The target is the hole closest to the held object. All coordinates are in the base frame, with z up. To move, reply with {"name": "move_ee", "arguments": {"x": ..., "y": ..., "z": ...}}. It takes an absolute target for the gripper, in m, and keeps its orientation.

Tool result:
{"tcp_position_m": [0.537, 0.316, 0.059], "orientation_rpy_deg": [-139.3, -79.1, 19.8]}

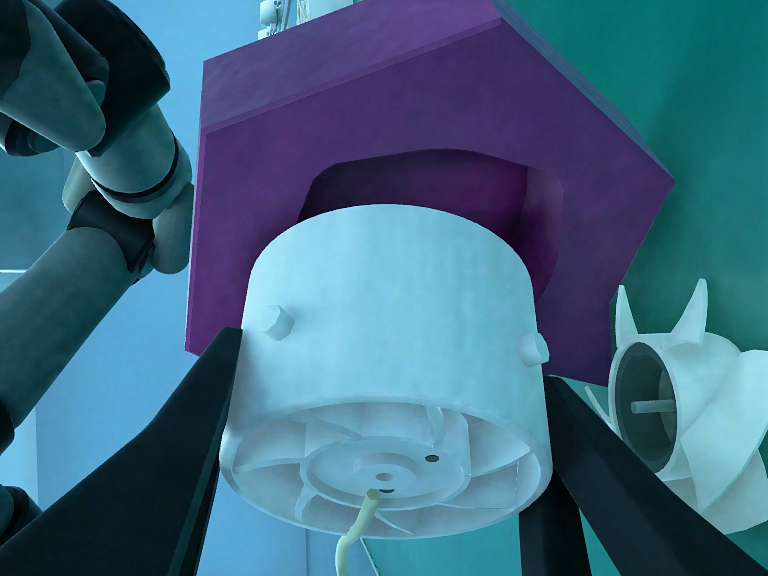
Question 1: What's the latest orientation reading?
[-139.3, -79.1, 19.8]
